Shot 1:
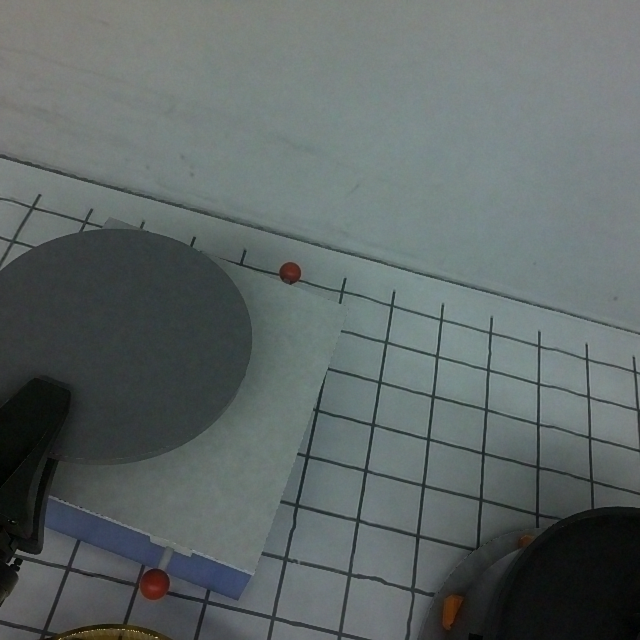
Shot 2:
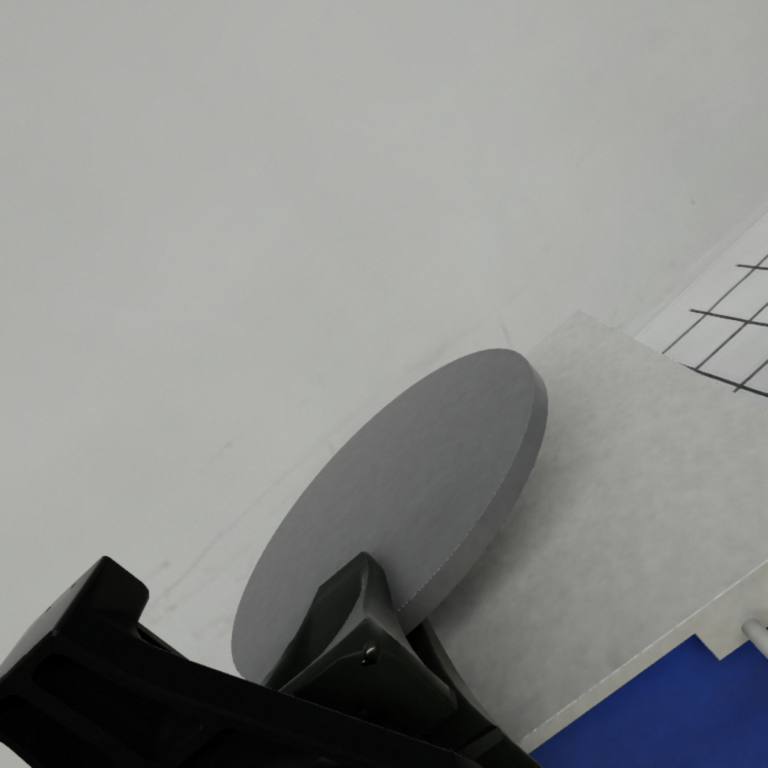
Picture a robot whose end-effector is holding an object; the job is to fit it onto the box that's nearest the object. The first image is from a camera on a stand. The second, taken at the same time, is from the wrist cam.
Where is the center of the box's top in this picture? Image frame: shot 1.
(172,372)

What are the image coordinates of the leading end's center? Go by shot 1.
(115,337)

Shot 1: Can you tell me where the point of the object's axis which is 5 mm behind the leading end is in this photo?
(114,332)

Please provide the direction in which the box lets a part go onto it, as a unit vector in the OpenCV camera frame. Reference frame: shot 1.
[-0.19, 0.51, 0.84]

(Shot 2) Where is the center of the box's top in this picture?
(499,503)

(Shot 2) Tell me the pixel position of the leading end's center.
(384,504)

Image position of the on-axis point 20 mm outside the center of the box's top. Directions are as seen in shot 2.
(468,472)

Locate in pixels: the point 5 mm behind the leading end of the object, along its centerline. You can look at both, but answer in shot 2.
(375,495)

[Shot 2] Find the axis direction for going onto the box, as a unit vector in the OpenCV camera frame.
[0.66, 0.68, 0.31]

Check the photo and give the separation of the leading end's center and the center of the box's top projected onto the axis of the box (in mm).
38.3 mm

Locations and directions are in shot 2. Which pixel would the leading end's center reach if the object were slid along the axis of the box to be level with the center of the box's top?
(448,563)

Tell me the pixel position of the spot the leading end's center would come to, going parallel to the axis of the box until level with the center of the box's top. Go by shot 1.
(119,368)

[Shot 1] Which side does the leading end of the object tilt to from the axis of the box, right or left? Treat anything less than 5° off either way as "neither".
neither

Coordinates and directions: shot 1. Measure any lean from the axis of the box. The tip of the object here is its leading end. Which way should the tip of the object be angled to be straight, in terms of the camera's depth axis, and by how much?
Away from the camera, 4°

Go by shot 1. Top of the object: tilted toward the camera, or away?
Away

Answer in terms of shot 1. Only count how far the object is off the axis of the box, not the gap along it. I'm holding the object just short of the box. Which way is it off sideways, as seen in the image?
Left.

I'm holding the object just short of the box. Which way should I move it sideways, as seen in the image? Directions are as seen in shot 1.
Right.
